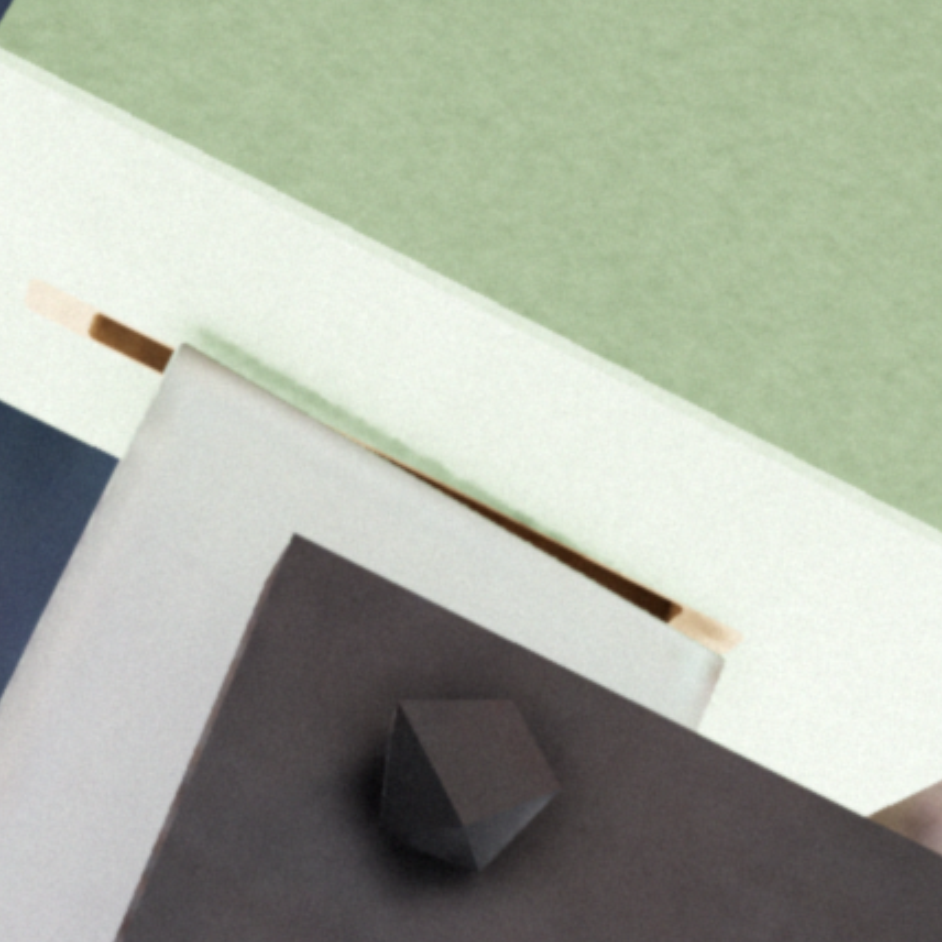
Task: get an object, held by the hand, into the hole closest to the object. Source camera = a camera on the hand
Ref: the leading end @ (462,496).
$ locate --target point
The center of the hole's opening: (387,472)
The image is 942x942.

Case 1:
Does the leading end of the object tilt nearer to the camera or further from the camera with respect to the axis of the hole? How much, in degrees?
Nearer, 9 degrees
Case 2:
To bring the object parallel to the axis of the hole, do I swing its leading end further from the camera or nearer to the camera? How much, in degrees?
Further, 9 degrees
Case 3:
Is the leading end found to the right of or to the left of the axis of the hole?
Right
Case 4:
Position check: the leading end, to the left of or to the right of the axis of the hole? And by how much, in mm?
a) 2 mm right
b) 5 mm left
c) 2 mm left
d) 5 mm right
d
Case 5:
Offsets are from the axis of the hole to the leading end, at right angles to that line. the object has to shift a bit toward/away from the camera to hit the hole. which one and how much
away, 2 mm
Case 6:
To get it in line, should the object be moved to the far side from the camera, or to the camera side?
To the far side from the camera, 2 mm.
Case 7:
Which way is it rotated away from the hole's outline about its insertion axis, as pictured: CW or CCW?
CW
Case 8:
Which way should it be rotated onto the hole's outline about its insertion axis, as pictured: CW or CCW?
CCW
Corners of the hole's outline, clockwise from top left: (94,310), (686,608), (664,625), (86,335)
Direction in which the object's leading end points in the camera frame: [0.40, -0.89, 0.23]
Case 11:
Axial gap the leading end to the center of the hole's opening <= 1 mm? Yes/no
Yes
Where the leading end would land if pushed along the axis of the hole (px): (467,486)
